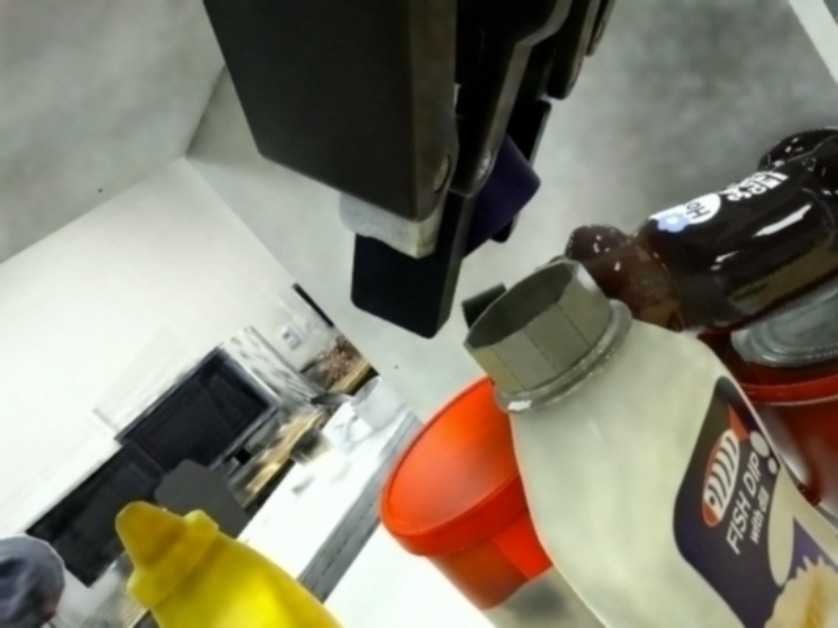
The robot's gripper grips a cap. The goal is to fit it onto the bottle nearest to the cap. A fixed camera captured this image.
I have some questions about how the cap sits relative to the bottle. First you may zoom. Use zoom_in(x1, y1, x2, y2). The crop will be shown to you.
zoom_in(330, 90, 660, 420)
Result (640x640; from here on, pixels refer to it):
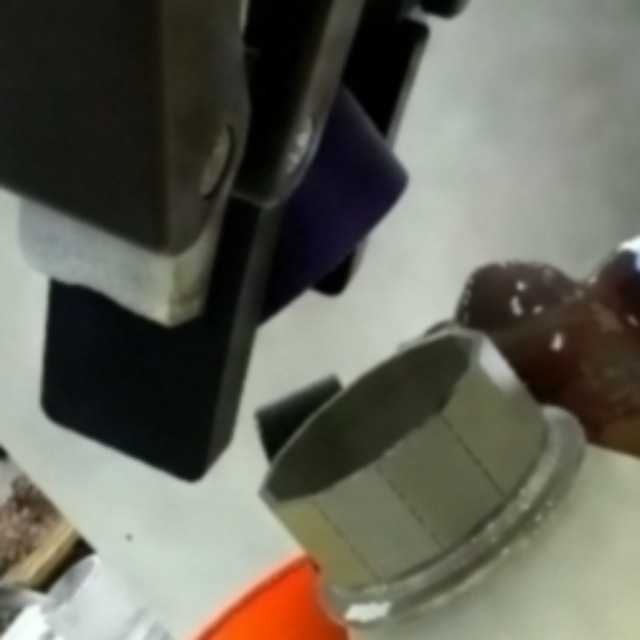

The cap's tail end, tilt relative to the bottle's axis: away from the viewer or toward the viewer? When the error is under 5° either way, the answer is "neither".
neither

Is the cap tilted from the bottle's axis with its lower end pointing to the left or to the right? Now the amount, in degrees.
2° left

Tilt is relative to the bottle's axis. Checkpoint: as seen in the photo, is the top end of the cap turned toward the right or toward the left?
right

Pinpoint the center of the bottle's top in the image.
(365, 415)

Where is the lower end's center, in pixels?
(273, 280)

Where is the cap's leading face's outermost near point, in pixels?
(293, 303)

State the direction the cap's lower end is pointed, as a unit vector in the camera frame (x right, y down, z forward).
[0.62, 0.76, 0.21]

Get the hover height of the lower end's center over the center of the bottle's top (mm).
21.2

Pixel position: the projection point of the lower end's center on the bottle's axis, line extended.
(262, 288)

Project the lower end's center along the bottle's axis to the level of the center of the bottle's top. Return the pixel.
(377, 409)
